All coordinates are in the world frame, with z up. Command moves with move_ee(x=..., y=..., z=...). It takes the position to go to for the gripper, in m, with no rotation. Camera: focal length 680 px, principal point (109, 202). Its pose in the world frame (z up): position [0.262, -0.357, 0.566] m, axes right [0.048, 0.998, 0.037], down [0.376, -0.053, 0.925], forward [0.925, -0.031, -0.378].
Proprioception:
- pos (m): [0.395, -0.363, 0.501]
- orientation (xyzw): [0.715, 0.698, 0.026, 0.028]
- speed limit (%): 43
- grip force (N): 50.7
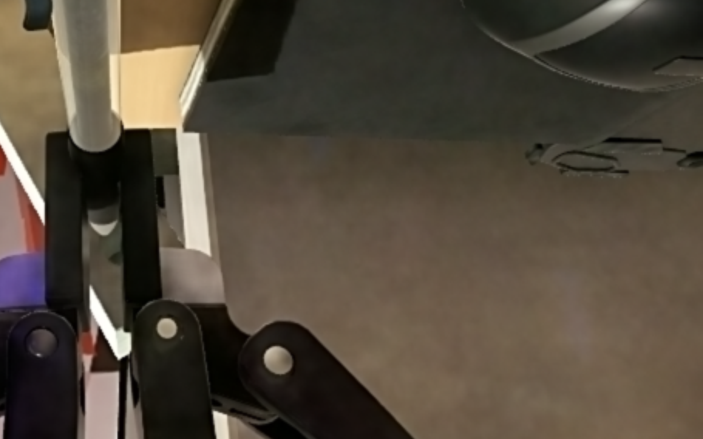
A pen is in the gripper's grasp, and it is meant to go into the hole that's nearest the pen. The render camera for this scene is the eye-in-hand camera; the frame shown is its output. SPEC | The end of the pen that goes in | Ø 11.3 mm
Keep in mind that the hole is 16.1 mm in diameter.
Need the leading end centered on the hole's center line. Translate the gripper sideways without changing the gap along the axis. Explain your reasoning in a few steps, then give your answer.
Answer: Now at [0.395, -0.363, 0.501]
Move by [0.000, 0.006, -0.005]
x: 0.395 + 0.000 = 0.395
y: -0.363 + 0.006 = -0.357
z: 0.501 - 0.005 = 0.496
Final answer: move_ee(x=0.395, y=-0.357, z=0.496)
